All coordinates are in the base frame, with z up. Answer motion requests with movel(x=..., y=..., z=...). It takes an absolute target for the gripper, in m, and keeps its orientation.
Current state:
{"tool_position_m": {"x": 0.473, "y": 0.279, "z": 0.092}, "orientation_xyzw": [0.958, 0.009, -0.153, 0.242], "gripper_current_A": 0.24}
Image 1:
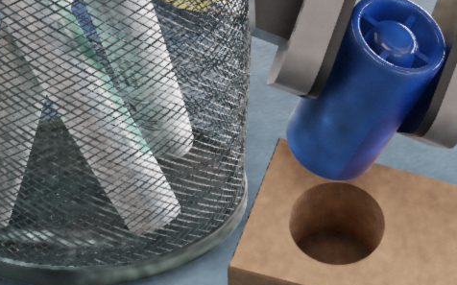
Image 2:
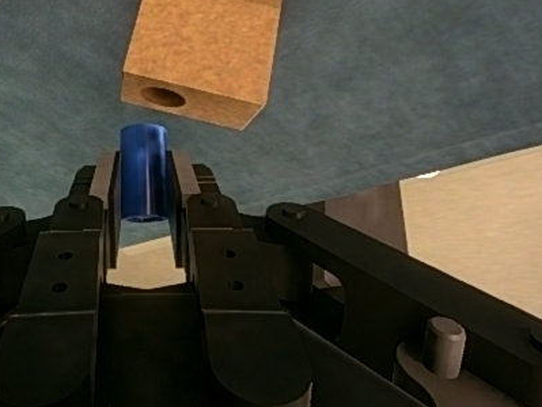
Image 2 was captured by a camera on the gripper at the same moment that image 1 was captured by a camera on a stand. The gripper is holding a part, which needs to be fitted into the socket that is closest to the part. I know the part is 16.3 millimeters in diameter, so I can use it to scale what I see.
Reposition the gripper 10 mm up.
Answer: movel(x=0.473, y=0.279, z=0.102)
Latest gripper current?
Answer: 0.24 A
